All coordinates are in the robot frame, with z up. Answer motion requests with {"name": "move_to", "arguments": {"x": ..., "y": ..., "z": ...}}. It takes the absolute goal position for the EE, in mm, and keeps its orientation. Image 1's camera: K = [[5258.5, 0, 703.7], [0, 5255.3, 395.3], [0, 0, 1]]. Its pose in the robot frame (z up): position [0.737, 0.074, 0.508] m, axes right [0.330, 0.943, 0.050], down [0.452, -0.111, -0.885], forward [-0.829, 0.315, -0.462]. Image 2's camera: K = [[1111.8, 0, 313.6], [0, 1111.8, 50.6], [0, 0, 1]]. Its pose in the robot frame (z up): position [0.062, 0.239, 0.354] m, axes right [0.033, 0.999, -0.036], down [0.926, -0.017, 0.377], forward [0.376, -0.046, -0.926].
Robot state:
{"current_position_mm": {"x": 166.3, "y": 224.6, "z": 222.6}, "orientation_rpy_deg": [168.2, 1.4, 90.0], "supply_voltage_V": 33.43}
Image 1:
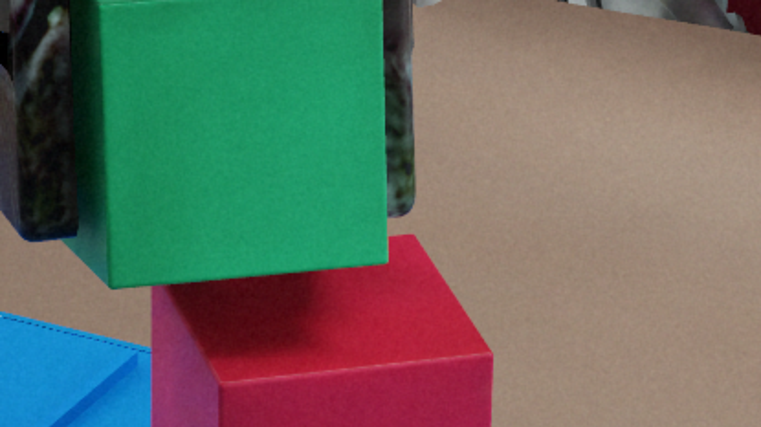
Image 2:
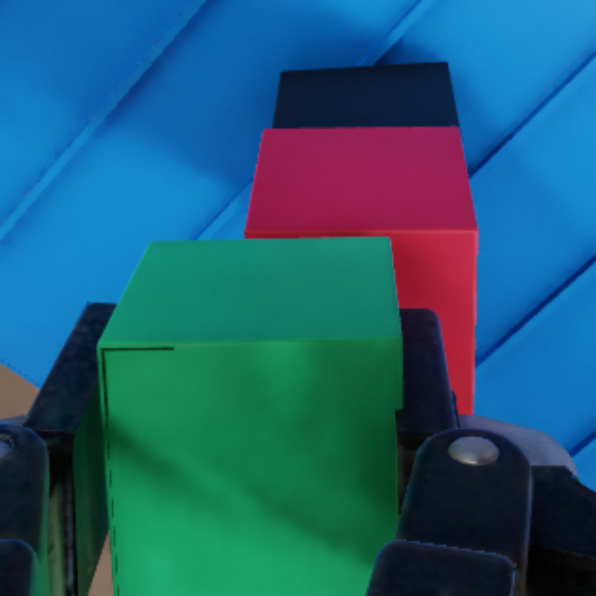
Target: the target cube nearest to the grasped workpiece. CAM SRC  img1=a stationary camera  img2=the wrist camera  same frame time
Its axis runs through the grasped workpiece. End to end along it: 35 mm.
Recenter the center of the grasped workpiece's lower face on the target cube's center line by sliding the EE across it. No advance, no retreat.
{"name": "move_to", "arguments": {"x": 168.7, "y": 237.8, "z": 222.6}}
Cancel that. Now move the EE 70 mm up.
{"name": "move_to", "arguments": {"x": 166.3, "y": 224.6, "z": 292.6}}
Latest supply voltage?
33.43 V
